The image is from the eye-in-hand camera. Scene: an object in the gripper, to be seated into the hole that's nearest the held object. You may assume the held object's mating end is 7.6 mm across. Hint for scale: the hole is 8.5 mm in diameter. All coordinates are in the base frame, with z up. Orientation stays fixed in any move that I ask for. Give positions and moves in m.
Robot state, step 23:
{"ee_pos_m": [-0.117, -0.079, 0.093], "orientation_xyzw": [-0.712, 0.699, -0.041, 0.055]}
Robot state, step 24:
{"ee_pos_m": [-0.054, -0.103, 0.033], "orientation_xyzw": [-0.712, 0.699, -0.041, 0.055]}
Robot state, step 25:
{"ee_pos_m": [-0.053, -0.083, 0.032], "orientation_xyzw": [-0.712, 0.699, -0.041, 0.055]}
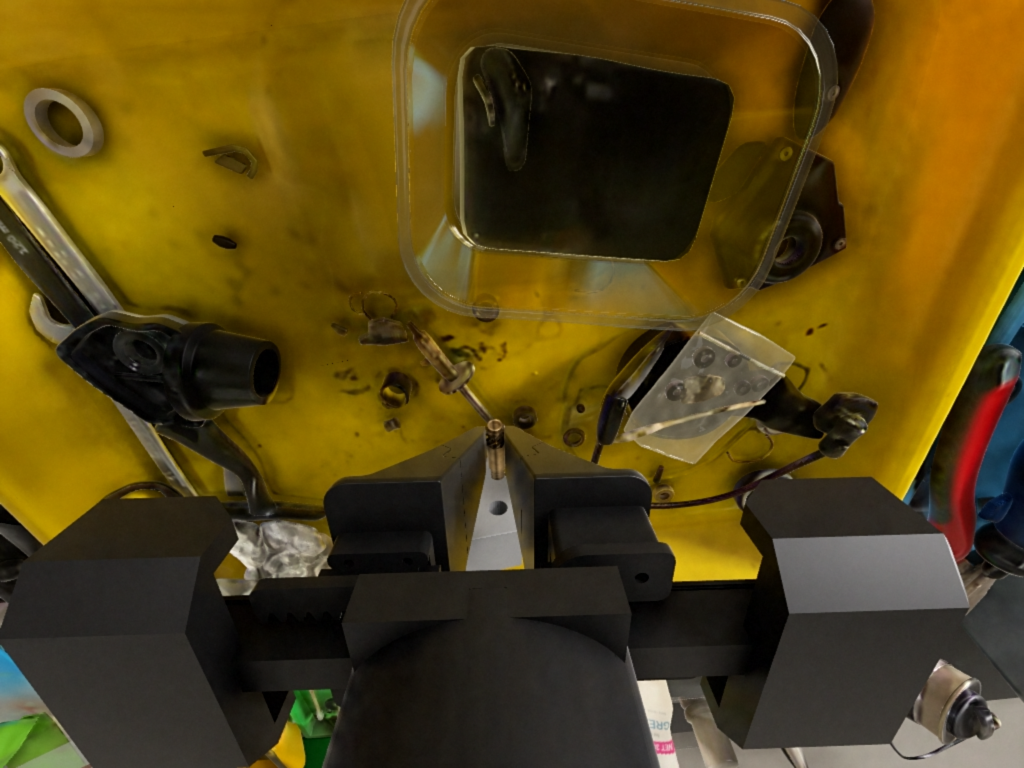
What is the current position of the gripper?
[-0.053, -0.083, 0.032]
